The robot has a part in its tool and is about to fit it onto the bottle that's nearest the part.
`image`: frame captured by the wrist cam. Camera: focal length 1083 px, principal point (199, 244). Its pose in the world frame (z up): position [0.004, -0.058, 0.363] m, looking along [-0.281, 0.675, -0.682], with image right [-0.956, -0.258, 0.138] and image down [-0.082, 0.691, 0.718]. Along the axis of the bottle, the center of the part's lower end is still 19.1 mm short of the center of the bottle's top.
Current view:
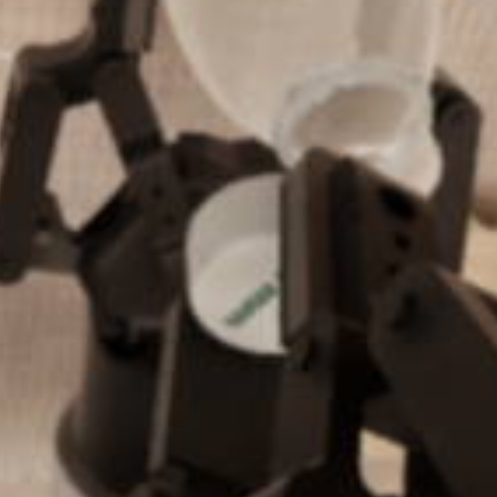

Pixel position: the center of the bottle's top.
(373, 178)
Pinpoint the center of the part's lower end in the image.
(278, 240)
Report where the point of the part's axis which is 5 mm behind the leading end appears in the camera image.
(279, 261)
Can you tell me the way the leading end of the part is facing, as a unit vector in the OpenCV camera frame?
[0.01, -0.72, 0.70]
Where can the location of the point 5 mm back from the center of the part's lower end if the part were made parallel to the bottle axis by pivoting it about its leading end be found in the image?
(284, 261)
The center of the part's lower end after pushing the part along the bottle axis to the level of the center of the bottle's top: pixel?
(258, 164)
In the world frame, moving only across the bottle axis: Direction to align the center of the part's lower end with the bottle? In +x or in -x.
-x
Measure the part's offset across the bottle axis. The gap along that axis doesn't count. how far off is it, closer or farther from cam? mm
closer, 12.6 mm
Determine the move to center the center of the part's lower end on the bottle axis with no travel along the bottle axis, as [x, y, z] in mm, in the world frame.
[-23.1, 0.4, 0.0]
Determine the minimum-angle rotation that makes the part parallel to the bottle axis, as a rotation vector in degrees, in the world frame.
[1, -8, 0]
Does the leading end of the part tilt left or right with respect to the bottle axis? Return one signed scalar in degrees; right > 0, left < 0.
7.8
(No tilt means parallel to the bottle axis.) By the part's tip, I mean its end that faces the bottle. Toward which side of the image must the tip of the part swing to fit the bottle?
Left
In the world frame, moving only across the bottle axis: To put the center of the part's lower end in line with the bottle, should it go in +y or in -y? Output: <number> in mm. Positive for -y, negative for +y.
-0.4
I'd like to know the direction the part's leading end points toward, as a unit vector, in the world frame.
[-0.14, -0.03, -0.99]
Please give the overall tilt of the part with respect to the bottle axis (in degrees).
8.4 degrees
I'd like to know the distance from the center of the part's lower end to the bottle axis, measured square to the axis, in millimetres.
23.1 mm
